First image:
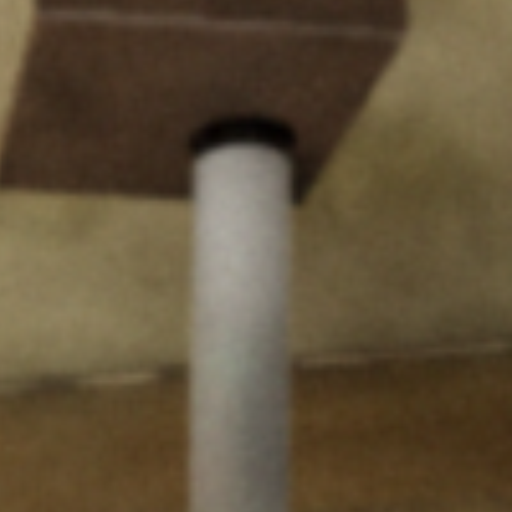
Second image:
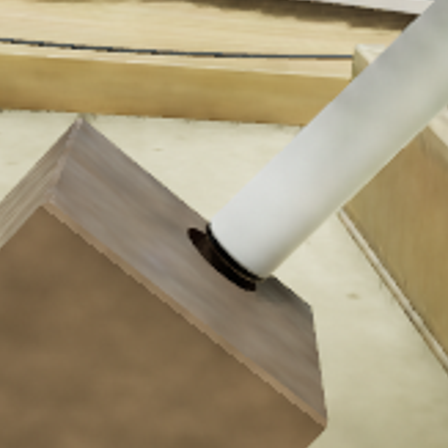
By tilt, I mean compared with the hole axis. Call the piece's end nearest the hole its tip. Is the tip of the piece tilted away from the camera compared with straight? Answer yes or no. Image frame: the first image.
no

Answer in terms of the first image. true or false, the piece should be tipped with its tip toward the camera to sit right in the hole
false
